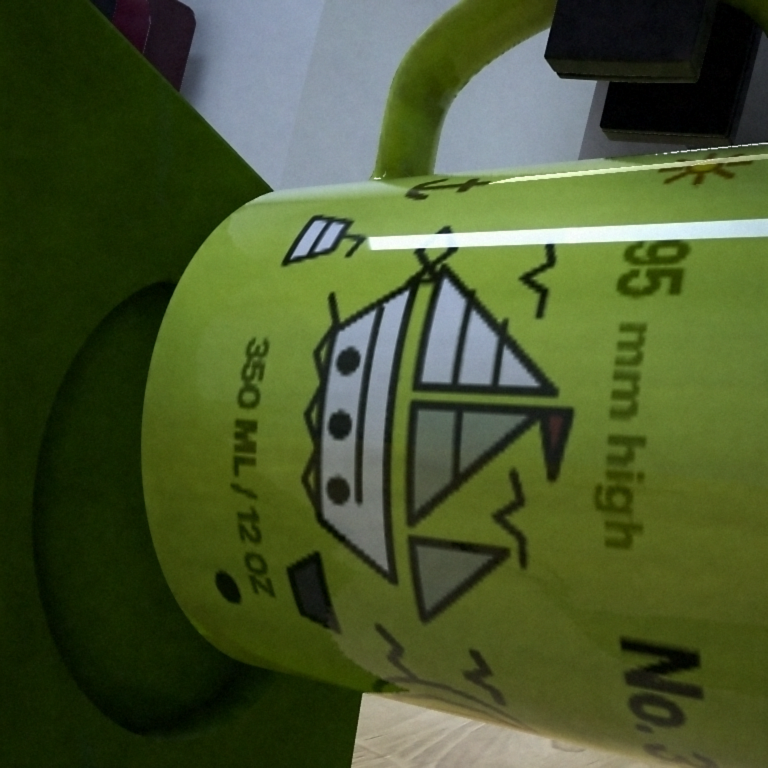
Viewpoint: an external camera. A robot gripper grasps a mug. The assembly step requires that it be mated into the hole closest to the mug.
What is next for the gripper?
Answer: Tilt the mug's tail end 5 deg up in the image, pivoting on its leading end. Move the mug 13.8 mm down in the image and 1.3 mm away from the camera. Then guide it straight in.

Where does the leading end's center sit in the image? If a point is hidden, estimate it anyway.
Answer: [306, 426]

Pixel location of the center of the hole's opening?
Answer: [213, 501]

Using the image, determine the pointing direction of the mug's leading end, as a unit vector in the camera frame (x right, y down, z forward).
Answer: [-0.86, -0.03, 0.50]

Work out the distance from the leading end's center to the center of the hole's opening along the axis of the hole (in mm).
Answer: 21.9

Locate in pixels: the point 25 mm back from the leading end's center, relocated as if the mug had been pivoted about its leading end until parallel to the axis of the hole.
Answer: [432, 423]

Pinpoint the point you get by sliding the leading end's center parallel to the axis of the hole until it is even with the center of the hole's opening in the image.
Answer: [210, 429]

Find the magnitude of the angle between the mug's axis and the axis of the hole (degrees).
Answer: 5
